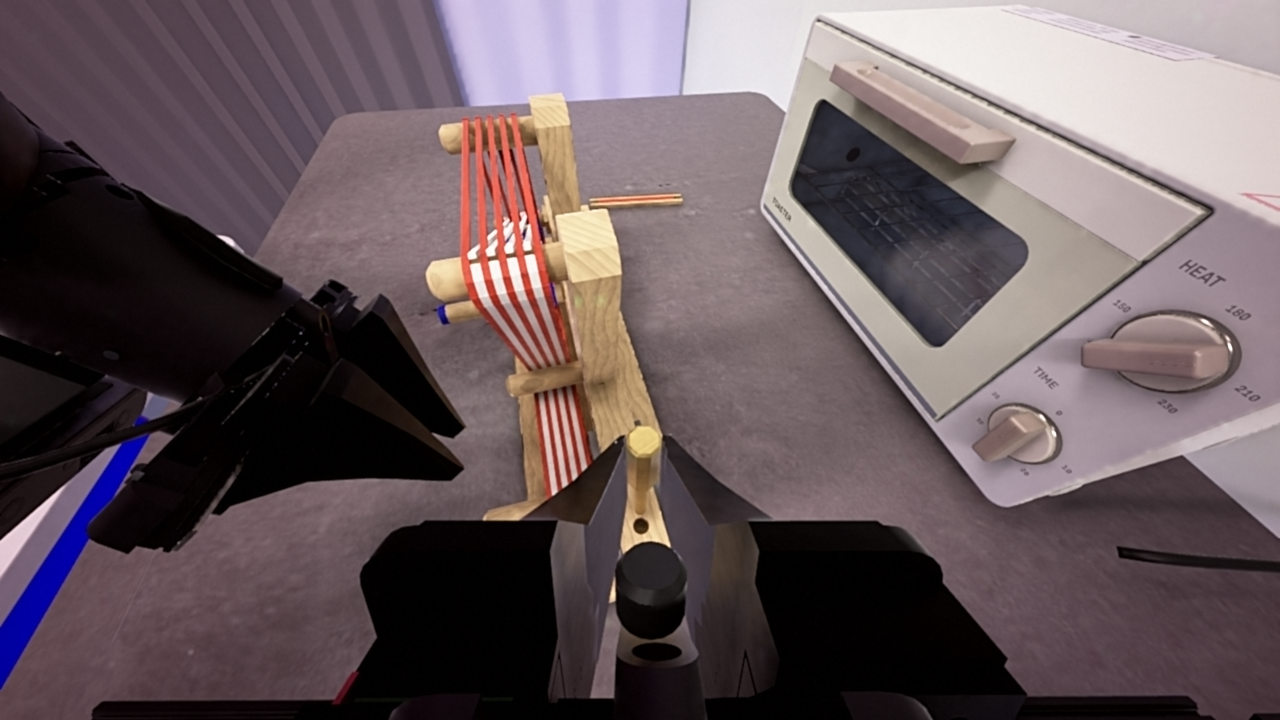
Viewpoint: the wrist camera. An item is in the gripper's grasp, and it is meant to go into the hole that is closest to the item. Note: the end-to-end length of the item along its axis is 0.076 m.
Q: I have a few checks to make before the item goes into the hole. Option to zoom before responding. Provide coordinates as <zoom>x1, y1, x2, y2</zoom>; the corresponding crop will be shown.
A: <zoom>590, 470, 690, 570</zoom>
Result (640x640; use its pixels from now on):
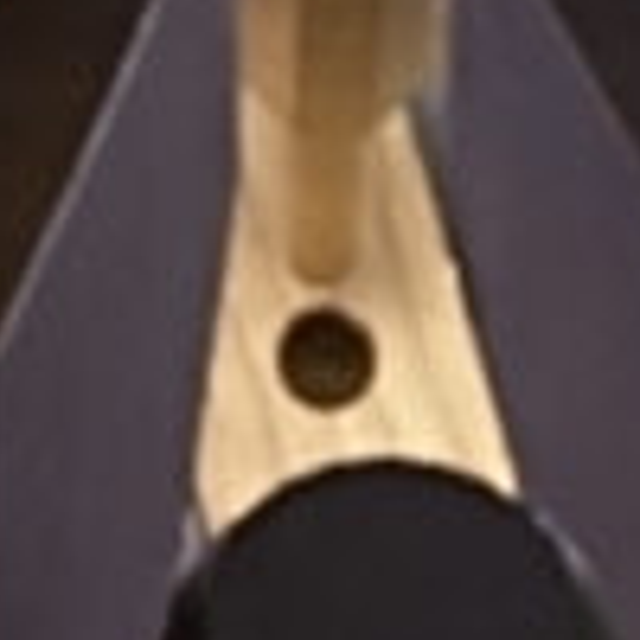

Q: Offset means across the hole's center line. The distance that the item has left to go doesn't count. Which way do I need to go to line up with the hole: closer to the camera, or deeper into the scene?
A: Closer to the camera.

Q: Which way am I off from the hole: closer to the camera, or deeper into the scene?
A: Deeper into the scene.

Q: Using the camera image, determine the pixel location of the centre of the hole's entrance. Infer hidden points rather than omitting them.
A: (327, 356)

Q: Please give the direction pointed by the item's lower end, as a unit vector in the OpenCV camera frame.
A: [-0.02, 0.61, 0.79]

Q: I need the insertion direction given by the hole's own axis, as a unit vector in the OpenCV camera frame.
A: [-0.02, 0.61, 0.79]

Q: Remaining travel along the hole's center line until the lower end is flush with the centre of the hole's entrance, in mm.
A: Hard to tell when looking along the axis: roughly 0 to 18 mm. A side view would settle it.

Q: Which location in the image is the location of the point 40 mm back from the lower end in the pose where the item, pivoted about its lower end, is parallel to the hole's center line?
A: (330, 66)

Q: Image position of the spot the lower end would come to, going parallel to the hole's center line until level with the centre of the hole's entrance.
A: (320, 256)
